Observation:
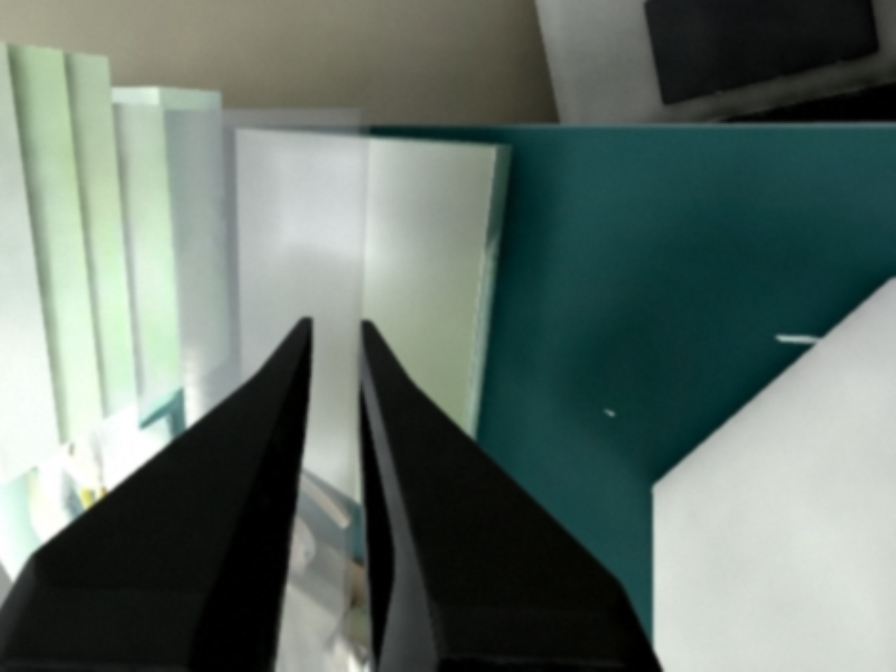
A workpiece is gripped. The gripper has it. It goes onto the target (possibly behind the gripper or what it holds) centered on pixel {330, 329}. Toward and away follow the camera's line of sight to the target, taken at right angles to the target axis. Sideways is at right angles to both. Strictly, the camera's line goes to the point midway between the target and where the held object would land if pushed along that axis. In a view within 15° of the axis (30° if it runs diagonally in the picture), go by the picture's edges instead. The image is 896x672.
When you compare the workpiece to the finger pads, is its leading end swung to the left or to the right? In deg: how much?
Can't tell exactly from this view: probably between 14° right and 83° right. A closer look or another angle would help.
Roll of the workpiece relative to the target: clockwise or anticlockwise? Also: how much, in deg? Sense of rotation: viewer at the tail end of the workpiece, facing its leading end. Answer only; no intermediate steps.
Anticlockwise, 1°
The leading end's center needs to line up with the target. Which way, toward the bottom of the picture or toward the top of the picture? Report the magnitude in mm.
Down, 1.6 mm
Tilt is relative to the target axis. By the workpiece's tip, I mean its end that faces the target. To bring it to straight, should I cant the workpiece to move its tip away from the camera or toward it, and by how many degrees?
Tip away from the camera, 15°
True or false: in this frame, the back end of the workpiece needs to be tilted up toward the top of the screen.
False
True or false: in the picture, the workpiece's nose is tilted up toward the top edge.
False
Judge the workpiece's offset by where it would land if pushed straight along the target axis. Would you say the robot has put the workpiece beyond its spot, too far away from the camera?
No
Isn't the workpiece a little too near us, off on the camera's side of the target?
Yes
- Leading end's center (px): [235, 385]
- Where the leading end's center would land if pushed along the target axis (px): [344, 317]
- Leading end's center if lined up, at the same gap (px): [221, 398]
